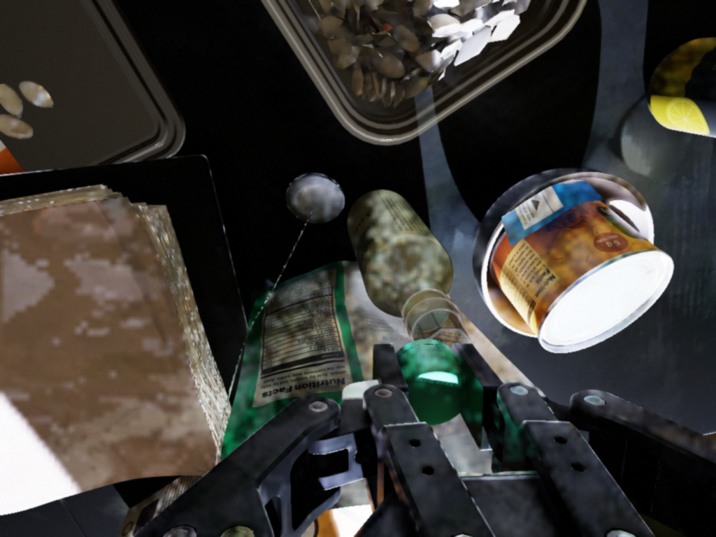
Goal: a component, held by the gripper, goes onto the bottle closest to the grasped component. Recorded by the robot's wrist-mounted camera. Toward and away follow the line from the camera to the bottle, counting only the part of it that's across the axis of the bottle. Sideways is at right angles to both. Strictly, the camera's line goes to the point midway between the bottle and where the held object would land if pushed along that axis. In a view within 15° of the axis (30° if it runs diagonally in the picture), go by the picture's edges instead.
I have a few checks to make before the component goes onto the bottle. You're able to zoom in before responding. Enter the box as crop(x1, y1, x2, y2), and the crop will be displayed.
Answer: crop(330, 260, 510, 440)
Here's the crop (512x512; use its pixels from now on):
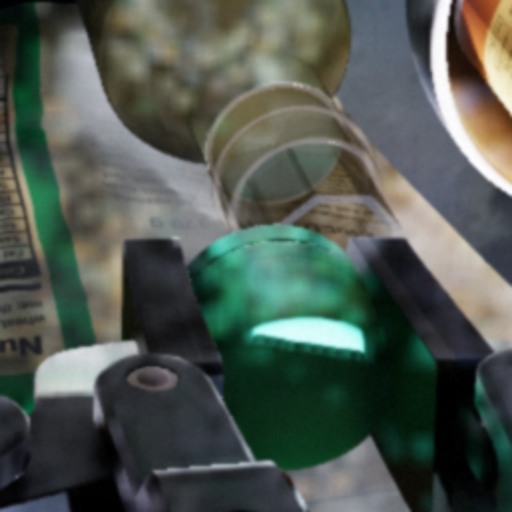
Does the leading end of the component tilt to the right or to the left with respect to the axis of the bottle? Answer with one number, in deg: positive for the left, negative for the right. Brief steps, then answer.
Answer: Leading end at [266, 303]
10 mm back along its center line: [281, 354]
If it were straight, that would be at [287, 353]
The difference has a component of 6.0 px to the left
At about 8.07 px/mm, that's 6.0 / 8.07 = 0.7 mm
Its back end leans asin(0.7 / 10) = 4° that way, so its leading end points to the right
Answer: -4
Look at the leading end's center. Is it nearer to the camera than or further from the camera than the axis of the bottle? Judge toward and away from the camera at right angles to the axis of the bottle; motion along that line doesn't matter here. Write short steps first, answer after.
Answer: Leading end at [266, 303], bottle at [332, 254]
Gap along the axis ≈ 11.6 mm
Pushed straight on, it lands at [245, 252]
Its miss has a component of 37.3 px nearer to the camera
Scale that way ≈ 5.71 px/mm
Offset = 37.3 / 5.71 = 6.5 mm
Answer: Nearer
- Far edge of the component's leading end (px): [299, 370]
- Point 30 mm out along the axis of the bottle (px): [408, 400]
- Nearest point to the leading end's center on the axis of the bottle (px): [358, 305]
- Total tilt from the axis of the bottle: 5°
